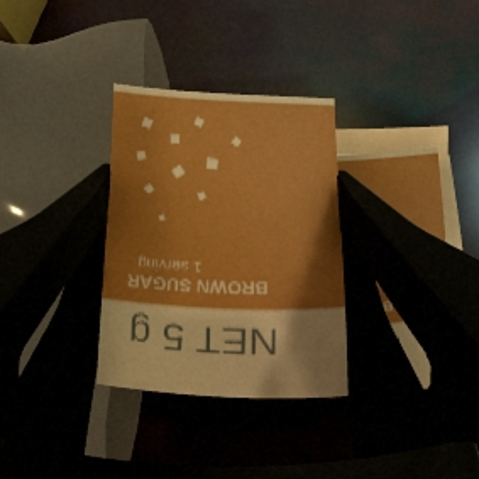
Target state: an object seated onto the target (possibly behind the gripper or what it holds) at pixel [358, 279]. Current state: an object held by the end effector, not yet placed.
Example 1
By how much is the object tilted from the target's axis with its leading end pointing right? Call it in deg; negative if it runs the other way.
-5

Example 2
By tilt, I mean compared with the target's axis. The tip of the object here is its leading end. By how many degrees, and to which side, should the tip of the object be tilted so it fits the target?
5° to the right

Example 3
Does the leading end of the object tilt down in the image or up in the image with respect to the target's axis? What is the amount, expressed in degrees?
up, 4°

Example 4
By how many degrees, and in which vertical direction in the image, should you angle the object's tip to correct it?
4° down

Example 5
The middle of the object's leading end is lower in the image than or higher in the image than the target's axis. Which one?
higher

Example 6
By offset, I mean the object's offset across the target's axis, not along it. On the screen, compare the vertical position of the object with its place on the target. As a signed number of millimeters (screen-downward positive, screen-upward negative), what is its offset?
-7.3 mm

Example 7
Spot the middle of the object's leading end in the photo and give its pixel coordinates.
(238,244)

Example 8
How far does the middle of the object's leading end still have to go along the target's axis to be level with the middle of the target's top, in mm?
Unclear from nearly end-on: about 20 to 34 mm. A look from the side would help.

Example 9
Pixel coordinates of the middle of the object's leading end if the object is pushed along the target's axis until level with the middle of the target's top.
(244,257)

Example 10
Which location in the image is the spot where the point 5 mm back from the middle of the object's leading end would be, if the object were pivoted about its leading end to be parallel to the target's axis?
(237,240)
